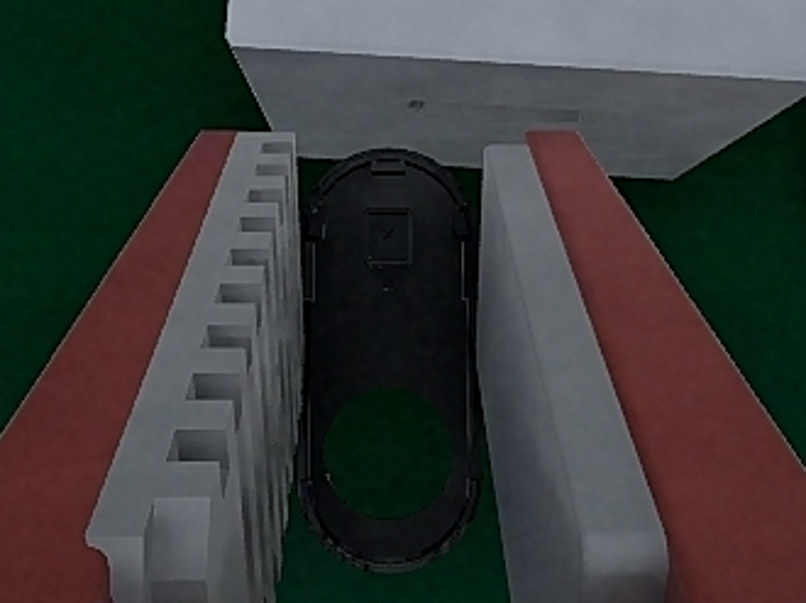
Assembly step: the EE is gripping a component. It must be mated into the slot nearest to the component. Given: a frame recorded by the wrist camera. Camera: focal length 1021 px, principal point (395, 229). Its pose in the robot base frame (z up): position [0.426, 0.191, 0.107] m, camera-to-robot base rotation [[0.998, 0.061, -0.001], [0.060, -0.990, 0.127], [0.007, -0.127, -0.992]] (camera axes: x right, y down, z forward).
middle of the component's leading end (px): (388, 147)
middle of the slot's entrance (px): (493, 112)
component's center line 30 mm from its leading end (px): (389, 536)
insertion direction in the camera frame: [0.06, -0.99, 0.13]
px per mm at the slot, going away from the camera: 2.9
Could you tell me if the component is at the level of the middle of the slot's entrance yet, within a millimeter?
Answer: no
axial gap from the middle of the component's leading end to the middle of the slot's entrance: 5.2 mm
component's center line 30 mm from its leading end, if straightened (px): (363, 537)
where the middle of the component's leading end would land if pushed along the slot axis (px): (392, 83)
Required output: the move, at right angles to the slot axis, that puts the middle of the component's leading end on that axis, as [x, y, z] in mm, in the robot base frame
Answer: [8.8, 0.0, -7.7]
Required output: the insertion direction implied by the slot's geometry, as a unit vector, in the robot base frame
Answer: [0.00, 1.00, 0.00]
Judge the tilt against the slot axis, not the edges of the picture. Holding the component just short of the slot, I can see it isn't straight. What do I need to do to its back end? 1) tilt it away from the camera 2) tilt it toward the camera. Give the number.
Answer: 2
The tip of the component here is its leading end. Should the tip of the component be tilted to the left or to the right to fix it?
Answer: The tip should be tilted to the right.
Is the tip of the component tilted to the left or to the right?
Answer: The tip is tilted to the left.
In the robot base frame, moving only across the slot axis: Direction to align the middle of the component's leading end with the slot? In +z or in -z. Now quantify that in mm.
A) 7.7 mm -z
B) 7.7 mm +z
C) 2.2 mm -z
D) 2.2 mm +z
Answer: A
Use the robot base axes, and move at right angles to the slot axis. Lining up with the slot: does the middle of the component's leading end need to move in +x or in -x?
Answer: +x
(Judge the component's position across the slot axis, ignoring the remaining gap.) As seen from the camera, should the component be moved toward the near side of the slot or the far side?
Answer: far
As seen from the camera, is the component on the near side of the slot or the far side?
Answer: near
